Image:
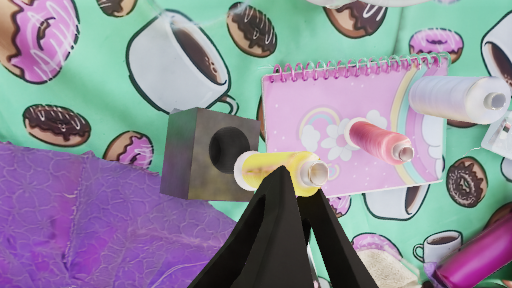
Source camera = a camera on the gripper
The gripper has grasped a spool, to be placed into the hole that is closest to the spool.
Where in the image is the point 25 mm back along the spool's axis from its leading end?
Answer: (273, 171)
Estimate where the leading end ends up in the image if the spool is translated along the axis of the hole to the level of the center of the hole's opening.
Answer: (248, 170)
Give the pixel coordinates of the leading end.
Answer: (251, 170)
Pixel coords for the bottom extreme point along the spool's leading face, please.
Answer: (251, 190)
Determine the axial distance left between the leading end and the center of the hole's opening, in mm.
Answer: 3.5
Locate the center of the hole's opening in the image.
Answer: (230, 150)
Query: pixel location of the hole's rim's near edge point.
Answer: (208, 149)
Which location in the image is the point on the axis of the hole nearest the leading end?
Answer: (233, 150)
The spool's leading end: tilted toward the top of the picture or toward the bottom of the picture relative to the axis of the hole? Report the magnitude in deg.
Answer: 1 degree down
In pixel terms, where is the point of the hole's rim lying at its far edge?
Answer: (250, 150)
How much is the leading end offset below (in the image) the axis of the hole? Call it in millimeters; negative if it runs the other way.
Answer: 11.5
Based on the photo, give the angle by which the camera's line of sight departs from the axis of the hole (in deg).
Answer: 32
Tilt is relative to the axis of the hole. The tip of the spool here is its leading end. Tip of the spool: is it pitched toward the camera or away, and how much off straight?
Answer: Away, 10°
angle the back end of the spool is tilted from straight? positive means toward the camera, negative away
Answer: +10°
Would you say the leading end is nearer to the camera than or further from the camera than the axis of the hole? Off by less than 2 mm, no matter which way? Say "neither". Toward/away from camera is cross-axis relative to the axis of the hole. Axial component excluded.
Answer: Further
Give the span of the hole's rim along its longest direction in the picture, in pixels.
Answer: 48
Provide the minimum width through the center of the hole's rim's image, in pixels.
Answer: 41
